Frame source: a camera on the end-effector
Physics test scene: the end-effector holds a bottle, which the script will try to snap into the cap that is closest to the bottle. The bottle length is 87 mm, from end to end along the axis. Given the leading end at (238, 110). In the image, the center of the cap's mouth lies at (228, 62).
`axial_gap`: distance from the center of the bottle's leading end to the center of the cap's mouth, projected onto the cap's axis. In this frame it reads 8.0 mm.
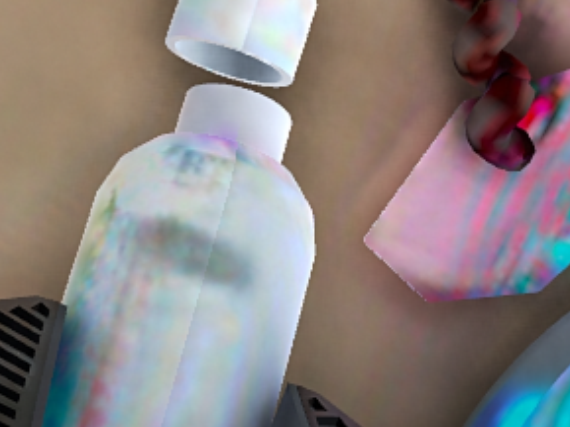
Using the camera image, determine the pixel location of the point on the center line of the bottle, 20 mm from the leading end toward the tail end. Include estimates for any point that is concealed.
(200, 239)

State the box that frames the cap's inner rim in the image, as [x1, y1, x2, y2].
[174, 40, 282, 83]

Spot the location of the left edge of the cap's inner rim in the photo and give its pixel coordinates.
(174, 44)

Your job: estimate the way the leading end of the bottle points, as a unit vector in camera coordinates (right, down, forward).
[0.28, -0.88, 0.38]

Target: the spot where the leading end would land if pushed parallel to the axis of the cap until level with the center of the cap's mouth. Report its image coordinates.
(255, 58)

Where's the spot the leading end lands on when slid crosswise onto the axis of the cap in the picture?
(212, 112)

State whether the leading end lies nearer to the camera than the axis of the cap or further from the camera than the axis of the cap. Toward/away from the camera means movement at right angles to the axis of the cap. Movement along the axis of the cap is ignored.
Nearer

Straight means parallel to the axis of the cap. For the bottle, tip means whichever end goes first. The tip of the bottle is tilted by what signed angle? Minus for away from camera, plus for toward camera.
-11.8°

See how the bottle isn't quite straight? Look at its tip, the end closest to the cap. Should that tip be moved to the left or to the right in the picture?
Right

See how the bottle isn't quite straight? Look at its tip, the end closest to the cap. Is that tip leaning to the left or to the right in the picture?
Left

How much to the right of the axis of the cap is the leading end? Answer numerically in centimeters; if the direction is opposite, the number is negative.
0.35

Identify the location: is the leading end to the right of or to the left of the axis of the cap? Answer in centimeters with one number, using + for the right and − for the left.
0.35
